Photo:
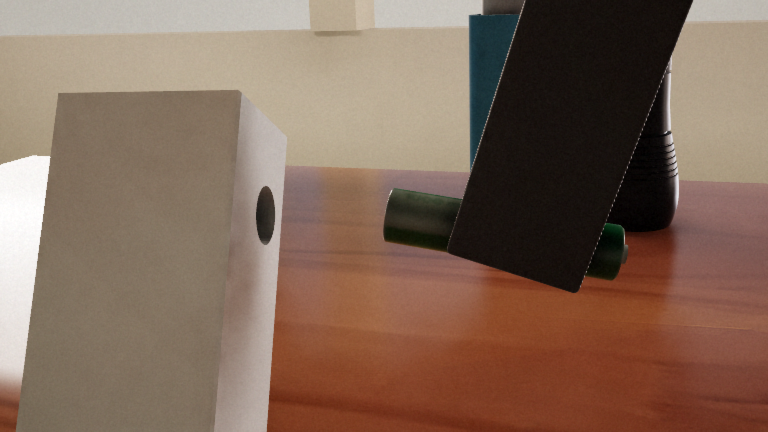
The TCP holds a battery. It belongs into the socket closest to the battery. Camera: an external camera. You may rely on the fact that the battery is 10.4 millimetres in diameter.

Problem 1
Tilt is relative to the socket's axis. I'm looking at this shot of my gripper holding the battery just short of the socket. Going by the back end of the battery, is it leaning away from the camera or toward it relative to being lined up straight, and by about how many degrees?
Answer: Away from the camera, 3°
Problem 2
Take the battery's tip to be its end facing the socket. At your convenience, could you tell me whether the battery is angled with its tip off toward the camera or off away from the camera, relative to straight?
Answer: Toward
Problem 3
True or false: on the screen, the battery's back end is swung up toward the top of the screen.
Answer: False
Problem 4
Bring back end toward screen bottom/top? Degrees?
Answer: Toward screen top, 9°
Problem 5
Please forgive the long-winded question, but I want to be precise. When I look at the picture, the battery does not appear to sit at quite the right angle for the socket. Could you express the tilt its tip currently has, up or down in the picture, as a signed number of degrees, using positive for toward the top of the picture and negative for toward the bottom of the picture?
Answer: +9°
